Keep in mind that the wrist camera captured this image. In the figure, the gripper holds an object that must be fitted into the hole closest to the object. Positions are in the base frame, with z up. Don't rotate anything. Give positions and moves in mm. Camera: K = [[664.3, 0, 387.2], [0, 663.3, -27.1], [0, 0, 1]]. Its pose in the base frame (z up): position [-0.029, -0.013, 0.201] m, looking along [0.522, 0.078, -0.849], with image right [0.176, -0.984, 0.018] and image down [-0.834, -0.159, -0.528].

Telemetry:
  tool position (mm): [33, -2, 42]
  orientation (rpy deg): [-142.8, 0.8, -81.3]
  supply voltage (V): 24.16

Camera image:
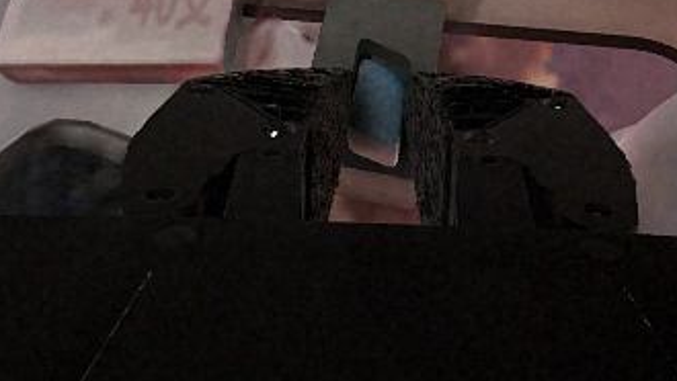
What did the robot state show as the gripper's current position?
[33, -2, 42]
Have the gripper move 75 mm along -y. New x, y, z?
[33, -77, 42]
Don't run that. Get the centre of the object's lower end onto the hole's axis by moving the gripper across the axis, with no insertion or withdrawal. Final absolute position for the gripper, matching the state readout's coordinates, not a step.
[47, 0, 42]
